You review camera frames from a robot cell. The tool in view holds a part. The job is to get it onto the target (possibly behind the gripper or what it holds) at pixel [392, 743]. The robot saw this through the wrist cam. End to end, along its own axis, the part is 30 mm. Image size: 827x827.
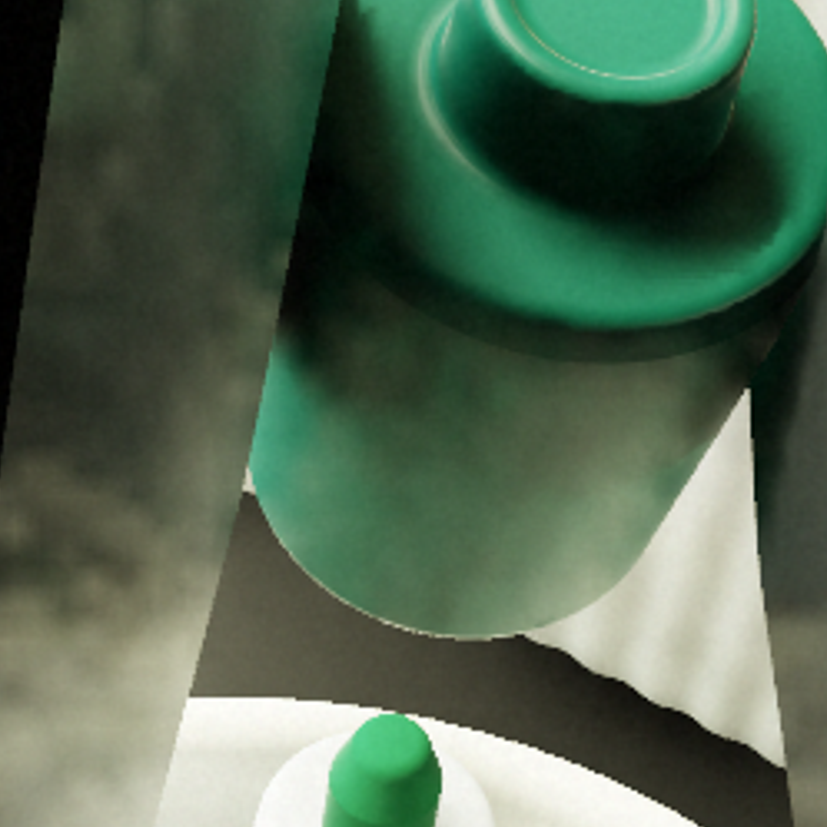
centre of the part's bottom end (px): (457,456)
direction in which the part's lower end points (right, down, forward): [-0.22, 0.57, 0.79]
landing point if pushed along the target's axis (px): (410,689)
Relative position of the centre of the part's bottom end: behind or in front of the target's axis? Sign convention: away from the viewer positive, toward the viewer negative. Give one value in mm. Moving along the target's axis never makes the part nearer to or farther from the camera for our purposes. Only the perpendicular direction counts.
+2.9
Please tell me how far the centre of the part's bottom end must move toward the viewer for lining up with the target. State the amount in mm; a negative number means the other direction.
+2.9
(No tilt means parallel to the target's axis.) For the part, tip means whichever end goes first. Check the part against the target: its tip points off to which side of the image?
Left
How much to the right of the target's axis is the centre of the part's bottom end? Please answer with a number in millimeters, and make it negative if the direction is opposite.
+0.3
